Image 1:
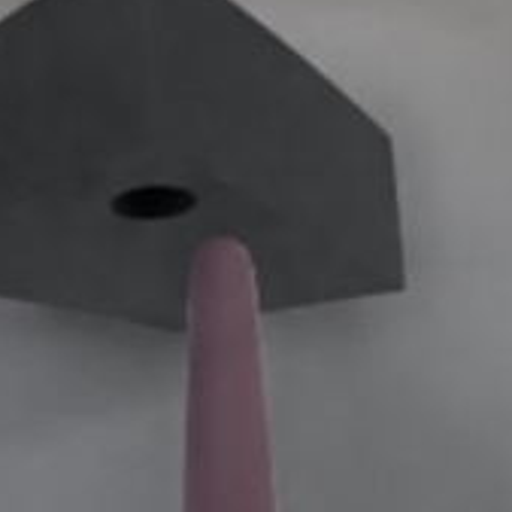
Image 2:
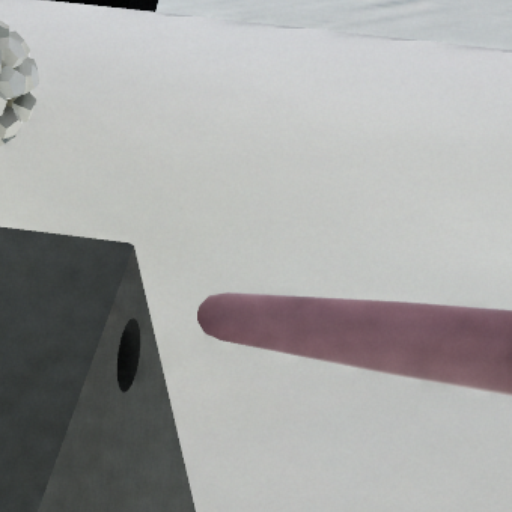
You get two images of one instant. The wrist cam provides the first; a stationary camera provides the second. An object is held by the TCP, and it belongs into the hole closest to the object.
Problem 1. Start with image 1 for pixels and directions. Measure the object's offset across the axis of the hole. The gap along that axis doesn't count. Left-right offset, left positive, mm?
-6 mm
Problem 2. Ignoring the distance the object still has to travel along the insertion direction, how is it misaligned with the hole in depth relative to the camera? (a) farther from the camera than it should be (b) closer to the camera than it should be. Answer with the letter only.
b
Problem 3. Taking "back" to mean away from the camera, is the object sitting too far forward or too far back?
too far forward
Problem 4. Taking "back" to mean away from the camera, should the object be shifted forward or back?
back
